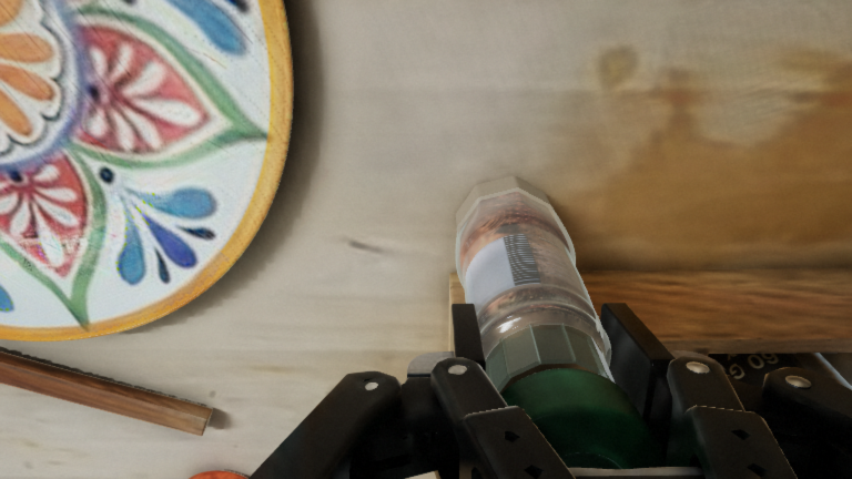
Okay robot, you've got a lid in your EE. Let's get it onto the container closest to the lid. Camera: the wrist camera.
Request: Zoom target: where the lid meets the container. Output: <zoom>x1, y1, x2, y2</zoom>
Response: <zoom>440, 239, 680, 479</zoom>
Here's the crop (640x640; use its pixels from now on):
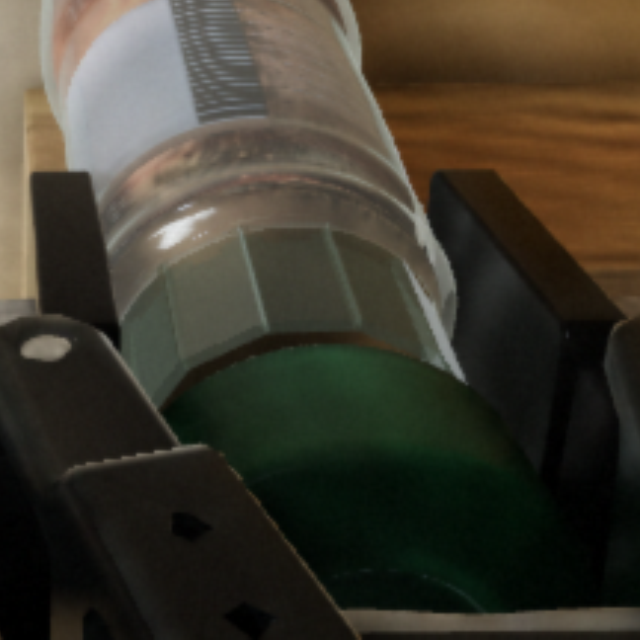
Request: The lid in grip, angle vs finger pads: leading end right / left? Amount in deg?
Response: 1° right
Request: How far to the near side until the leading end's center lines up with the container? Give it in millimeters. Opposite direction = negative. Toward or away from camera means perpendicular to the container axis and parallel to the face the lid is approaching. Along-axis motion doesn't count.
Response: 1.8
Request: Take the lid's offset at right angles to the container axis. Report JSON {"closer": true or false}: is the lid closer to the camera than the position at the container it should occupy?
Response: {"closer": false}
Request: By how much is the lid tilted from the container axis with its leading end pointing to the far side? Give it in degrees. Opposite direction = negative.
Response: 9
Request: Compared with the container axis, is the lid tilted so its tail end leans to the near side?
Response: yes
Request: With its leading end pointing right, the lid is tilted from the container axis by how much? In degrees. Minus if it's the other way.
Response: -2
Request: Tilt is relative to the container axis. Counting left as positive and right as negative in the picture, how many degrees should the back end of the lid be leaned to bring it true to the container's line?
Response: 2°
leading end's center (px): (318, 522)
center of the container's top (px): (301, 452)
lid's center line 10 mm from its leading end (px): (342, 598)
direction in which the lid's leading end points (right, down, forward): [0.02, -0.33, 0.94]
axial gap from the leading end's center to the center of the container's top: 7.2 mm
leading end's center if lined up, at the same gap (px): (317, 509)
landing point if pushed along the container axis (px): (303, 465)
